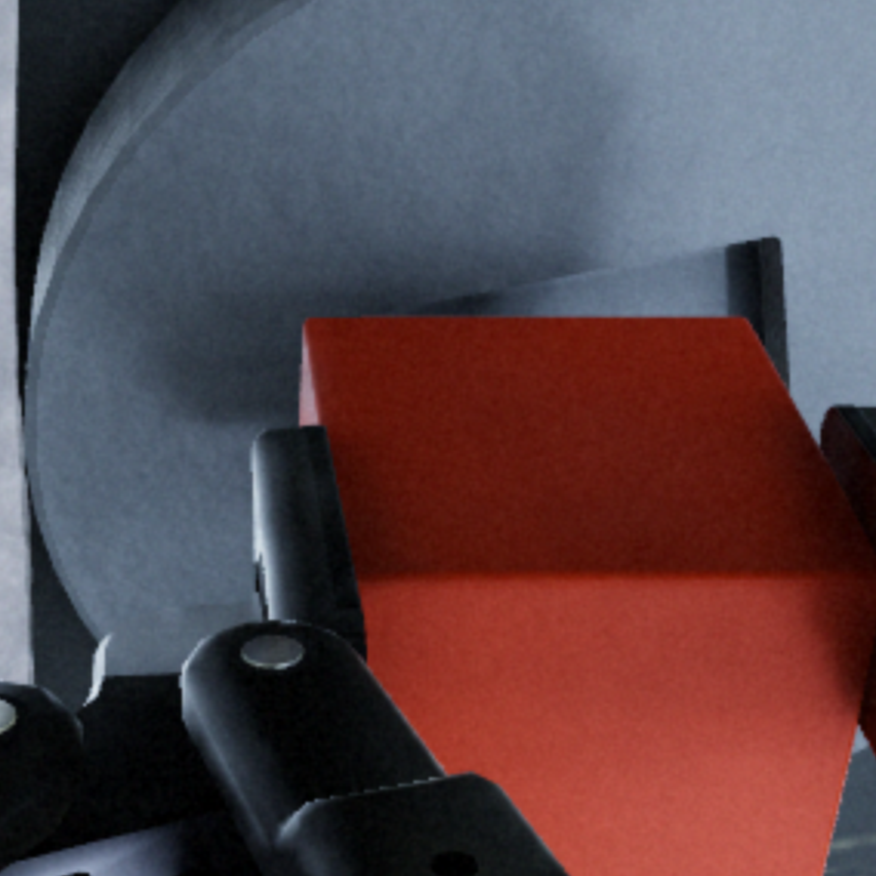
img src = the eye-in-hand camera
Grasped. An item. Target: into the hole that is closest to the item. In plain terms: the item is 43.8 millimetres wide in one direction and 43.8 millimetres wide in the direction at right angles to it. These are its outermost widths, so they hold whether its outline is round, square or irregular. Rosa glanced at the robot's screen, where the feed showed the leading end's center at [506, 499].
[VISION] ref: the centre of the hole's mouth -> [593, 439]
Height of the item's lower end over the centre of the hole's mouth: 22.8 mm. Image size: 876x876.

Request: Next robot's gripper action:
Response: Tilt the item's tail end 4° away from the viewer, pivoting on its leading end. Roll it 13° anticlockwise, as seen from its tail end. Shift the item 10.8 mm to the right and 13.1 mm away from the viewer. Then guide it straight in.
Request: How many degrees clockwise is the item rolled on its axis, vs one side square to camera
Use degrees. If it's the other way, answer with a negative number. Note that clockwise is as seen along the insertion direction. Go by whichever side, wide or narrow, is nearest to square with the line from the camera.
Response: 18
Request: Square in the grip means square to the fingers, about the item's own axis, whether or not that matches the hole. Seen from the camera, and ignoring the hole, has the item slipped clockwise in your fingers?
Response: Yes
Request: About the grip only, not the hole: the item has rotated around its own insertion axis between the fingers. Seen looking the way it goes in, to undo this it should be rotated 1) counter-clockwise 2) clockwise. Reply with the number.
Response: 1
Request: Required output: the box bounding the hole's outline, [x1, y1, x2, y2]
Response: [366, 234, 799, 619]
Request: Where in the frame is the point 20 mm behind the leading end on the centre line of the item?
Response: [540, 617]
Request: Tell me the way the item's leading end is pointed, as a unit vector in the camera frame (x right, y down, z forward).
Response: [-0.03, -0.50, 0.86]
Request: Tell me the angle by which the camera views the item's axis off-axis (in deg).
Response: 35
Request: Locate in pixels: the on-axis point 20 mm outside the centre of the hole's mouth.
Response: [628, 548]
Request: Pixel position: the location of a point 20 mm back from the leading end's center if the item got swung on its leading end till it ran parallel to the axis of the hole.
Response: [538, 628]
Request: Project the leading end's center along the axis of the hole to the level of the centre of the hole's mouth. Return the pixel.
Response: [475, 376]
